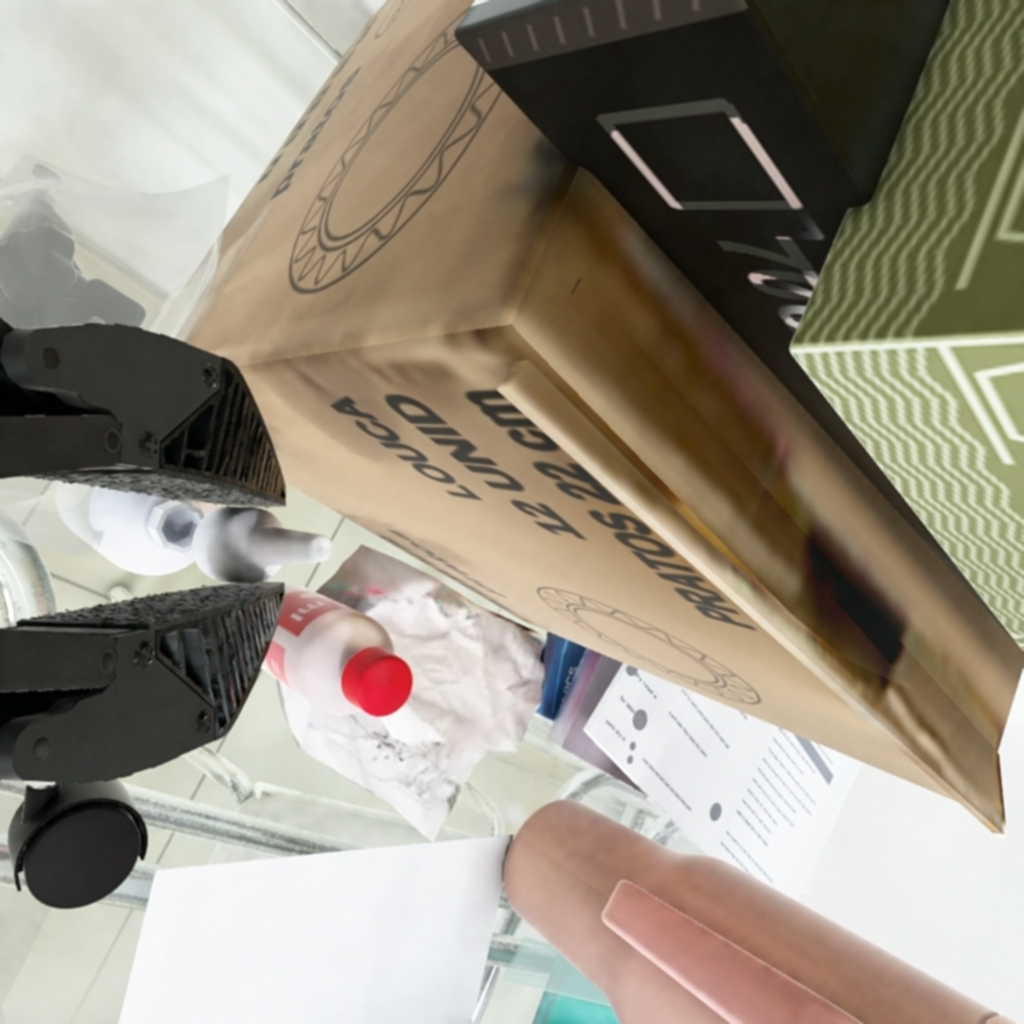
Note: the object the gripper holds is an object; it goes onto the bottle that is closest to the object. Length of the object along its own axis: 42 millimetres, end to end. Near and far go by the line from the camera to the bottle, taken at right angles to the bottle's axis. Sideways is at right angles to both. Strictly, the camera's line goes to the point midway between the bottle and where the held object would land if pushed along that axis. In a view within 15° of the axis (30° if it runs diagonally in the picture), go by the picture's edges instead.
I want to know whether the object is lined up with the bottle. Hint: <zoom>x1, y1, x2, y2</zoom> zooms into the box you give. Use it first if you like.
<zoom>110, 400, 360, 650</zoom>
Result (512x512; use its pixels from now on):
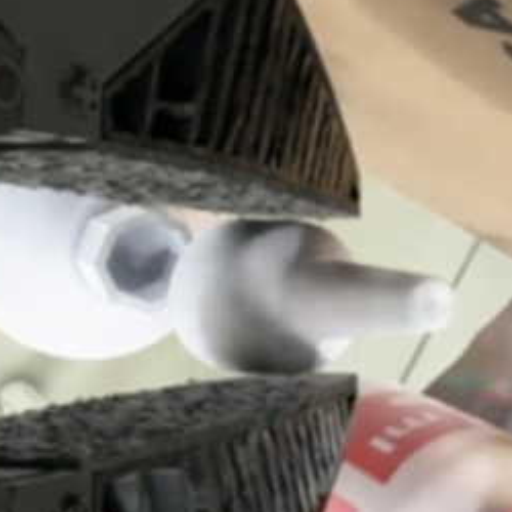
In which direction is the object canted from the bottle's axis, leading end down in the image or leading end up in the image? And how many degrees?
Down, 10.0°
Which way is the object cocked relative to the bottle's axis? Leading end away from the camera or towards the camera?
Towards
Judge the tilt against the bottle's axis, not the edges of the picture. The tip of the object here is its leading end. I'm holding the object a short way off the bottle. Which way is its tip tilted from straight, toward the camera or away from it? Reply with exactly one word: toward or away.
toward
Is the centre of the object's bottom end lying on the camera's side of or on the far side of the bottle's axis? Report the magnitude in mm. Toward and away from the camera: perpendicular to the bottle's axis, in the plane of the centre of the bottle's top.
Far side, 2.1 mm
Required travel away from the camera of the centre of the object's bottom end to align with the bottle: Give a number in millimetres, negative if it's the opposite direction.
-2.1
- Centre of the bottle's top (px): (149, 262)
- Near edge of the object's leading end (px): (171, 264)
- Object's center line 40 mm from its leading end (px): (424, 302)
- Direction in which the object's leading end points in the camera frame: [-0.75, 0.01, 0.66]
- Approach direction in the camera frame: [-0.61, -0.10, 0.79]
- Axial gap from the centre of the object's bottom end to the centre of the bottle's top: 33.9 mm
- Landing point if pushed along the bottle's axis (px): (166, 264)
